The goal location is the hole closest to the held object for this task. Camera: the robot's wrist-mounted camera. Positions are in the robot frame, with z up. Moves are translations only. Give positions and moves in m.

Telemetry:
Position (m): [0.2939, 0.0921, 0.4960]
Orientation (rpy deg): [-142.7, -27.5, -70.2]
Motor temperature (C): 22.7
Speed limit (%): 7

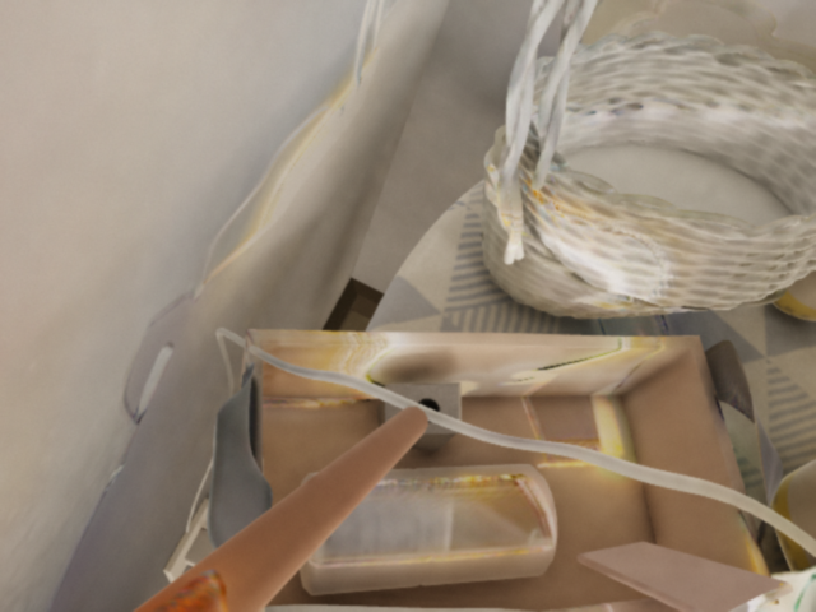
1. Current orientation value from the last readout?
[-142.7, -27.5, -70.2]
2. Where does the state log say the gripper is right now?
[0.2939, 0.0921, 0.4960]
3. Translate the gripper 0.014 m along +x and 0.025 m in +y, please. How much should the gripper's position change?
[0.0140, 0.0250, 0.0000]
